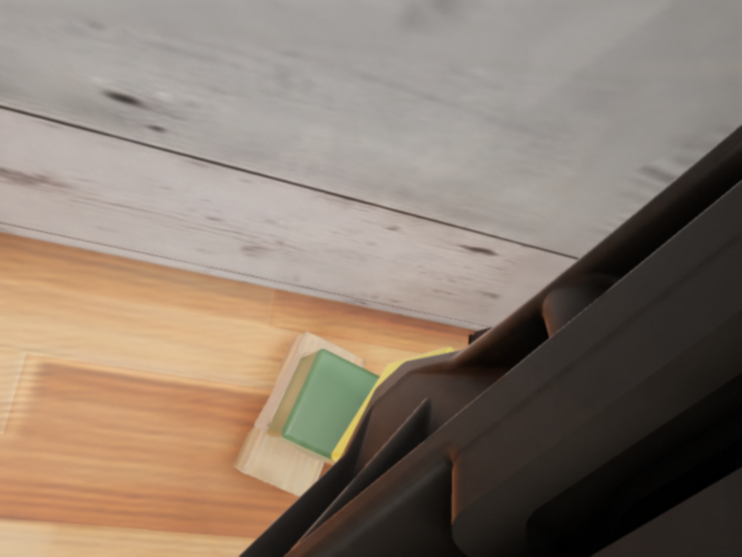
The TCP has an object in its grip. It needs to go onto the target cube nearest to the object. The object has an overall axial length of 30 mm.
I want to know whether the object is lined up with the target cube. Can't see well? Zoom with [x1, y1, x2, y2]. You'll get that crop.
[220, 247, 530, 557]
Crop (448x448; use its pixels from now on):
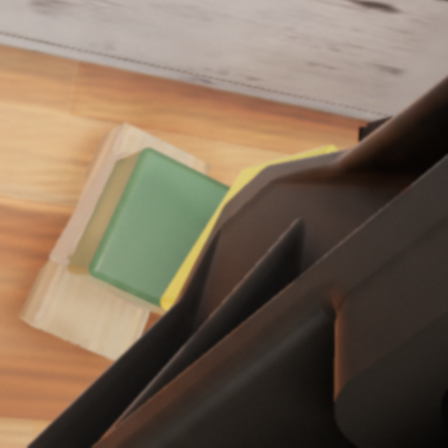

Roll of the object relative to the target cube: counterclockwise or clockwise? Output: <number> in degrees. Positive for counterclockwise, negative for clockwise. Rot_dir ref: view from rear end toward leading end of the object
-12

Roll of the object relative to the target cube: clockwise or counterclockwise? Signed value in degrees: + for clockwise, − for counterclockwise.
12

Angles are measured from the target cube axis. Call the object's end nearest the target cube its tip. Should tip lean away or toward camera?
away

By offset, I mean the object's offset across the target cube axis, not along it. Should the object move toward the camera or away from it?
toward

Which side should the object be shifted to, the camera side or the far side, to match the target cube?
The camera side, 5.9 mm.
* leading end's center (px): (262, 279)
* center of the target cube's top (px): (176, 235)
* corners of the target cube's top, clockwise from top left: (146, 143), (258, 199), (207, 329), (86, 274)
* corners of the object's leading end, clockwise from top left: (243, 165), (355, 258), (281, 400), (156, 304)
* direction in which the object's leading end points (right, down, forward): [-0.42, 0.25, 0.87]
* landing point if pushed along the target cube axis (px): (201, 273)
